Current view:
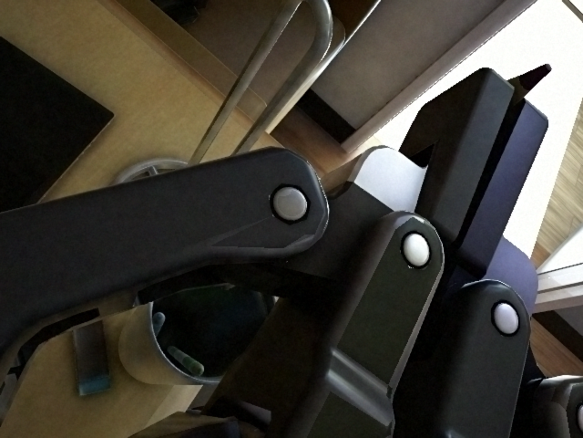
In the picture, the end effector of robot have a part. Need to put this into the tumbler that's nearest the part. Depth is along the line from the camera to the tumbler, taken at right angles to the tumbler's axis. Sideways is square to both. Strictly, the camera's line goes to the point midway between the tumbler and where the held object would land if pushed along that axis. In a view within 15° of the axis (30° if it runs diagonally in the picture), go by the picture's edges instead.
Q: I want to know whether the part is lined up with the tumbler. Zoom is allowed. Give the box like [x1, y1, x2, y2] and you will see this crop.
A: [20, 110, 330, 420]
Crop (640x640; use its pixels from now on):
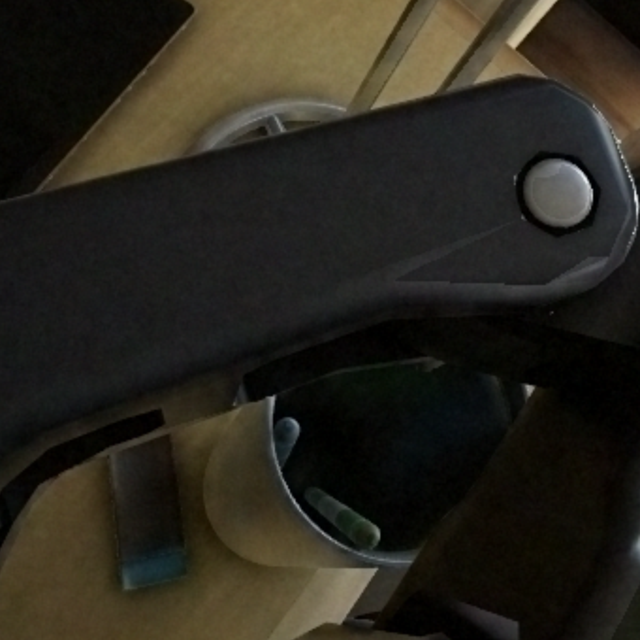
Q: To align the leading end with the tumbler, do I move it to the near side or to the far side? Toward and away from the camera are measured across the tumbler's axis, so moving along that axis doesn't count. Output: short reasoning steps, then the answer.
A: Leading end at (423, 360), tumbler at (408, 420)
Gap along the axis ≈ 45.0 mm
Pushed straight in, it lands at (375, 392)
Its miss has a component of 15.0 px to the near side
Scale that way ≈ 3.42 px/mm
Offset = 15.0 / 3.42 = 4.4 mm
So: far side
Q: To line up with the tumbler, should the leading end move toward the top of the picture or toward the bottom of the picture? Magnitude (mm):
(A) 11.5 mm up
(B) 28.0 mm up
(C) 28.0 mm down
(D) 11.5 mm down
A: D
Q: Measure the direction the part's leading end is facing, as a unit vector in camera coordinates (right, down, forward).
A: [-0.42, 0.32, 0.85]
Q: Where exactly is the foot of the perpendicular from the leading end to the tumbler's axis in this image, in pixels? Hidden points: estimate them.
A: (461, 392)
